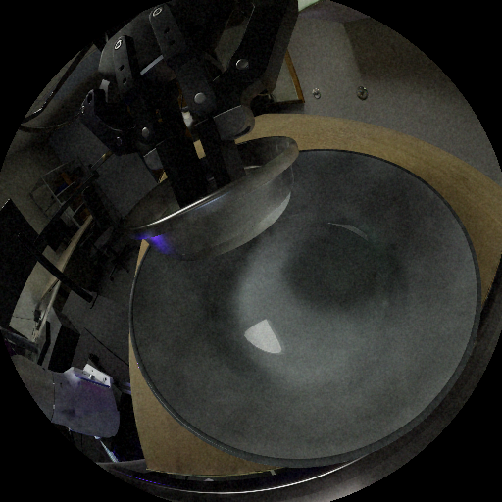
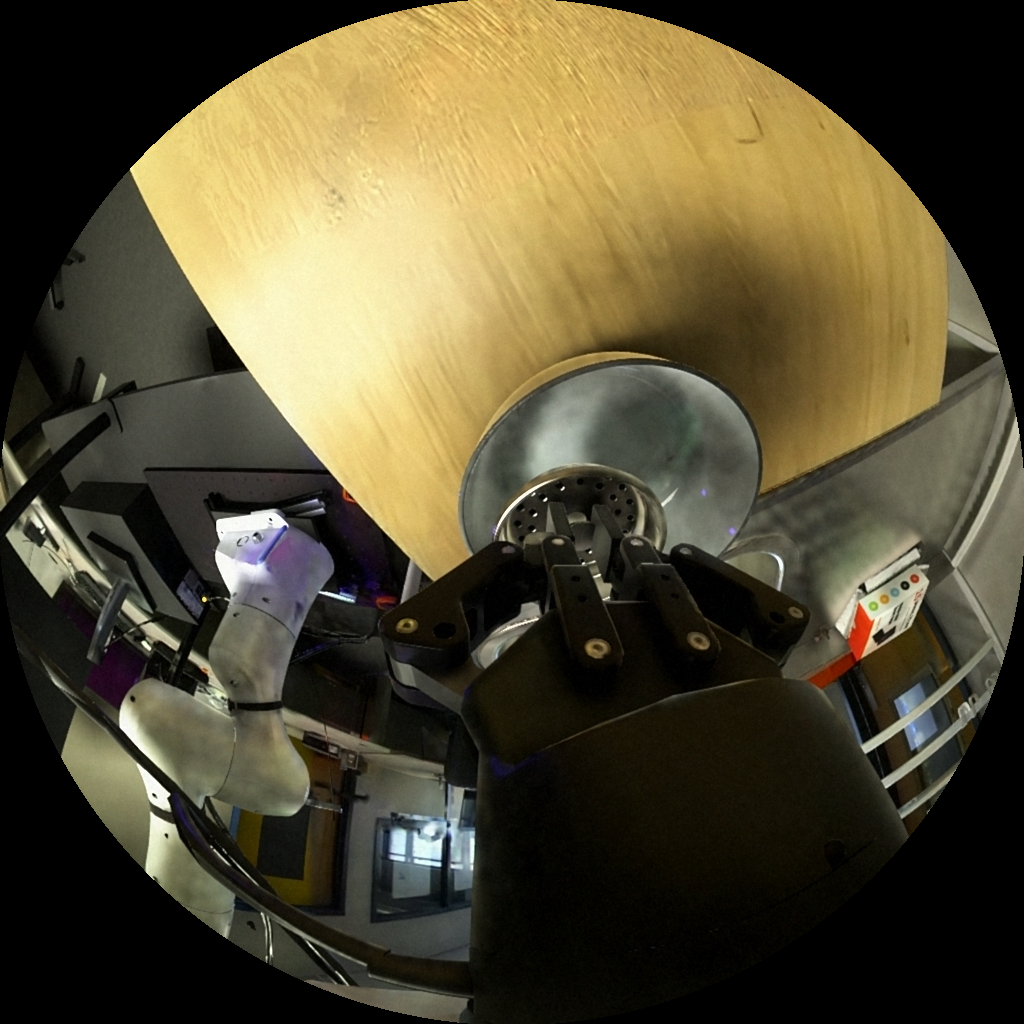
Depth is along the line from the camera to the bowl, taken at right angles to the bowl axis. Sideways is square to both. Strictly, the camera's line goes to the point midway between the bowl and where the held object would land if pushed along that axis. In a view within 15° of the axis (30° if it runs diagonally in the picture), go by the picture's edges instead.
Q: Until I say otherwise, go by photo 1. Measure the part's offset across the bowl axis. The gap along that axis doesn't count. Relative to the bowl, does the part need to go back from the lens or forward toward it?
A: Forward toward the lens, 16 mm.
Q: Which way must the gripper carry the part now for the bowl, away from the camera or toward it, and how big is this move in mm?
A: Toward the camera, 16 mm.
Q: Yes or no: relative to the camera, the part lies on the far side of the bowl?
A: Yes
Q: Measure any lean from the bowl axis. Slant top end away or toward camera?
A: toward
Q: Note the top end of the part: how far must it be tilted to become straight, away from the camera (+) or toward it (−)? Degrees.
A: -5°
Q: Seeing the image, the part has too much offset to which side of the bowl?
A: The left
